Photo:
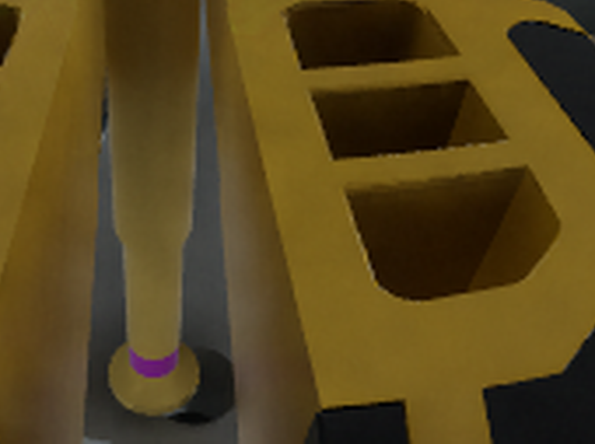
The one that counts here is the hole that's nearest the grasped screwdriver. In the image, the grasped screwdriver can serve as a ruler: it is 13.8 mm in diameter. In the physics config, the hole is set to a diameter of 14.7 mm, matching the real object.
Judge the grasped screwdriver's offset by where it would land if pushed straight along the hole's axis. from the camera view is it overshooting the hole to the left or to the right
to the left
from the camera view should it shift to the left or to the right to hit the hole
to the right
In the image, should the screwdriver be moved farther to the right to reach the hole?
Yes
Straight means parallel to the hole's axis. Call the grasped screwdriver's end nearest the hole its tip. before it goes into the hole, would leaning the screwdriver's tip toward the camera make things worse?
yes
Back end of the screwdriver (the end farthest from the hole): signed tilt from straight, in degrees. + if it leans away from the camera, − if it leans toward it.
4°
